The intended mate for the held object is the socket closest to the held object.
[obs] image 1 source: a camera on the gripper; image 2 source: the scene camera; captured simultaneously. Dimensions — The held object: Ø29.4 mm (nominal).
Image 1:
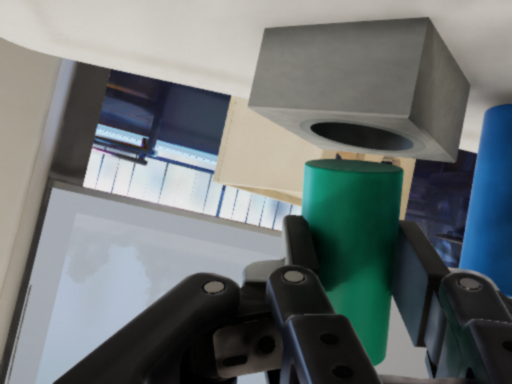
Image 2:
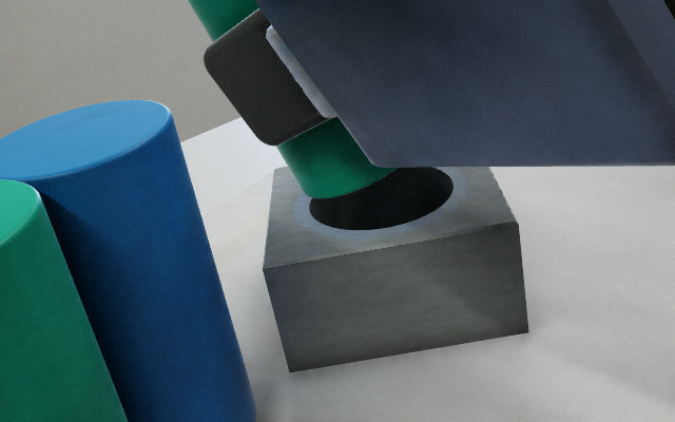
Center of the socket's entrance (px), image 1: (361, 137)
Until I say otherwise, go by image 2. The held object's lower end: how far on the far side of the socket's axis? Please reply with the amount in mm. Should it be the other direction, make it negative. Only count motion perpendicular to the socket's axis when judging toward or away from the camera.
1.5
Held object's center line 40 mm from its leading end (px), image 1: (343, 291)
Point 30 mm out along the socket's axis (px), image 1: (341, 236)
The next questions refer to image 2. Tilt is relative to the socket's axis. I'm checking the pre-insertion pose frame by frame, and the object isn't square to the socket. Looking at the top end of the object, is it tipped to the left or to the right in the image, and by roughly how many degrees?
To the left, about 17°
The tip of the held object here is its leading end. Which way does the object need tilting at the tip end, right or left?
Left
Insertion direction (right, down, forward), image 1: [0.21, -0.97, 0.07]
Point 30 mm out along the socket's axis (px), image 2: (356, 57)
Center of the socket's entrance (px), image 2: (380, 194)
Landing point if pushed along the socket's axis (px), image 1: (358, 138)
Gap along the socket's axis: 8.3 mm
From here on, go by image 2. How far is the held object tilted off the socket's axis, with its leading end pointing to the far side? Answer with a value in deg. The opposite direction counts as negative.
-1
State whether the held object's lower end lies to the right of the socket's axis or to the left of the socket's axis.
Left
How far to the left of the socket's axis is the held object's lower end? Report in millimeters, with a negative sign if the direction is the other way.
1.8
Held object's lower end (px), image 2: (365, 157)
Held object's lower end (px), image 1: (353, 165)
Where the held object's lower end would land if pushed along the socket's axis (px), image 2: (371, 193)
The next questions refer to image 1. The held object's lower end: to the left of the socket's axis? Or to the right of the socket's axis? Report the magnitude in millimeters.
Left, 0.6 mm
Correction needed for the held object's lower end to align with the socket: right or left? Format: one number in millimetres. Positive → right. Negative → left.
0.6
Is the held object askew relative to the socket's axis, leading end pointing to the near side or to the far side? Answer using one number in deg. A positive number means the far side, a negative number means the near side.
-16
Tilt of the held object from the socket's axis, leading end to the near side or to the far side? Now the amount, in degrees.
Near side, 16°
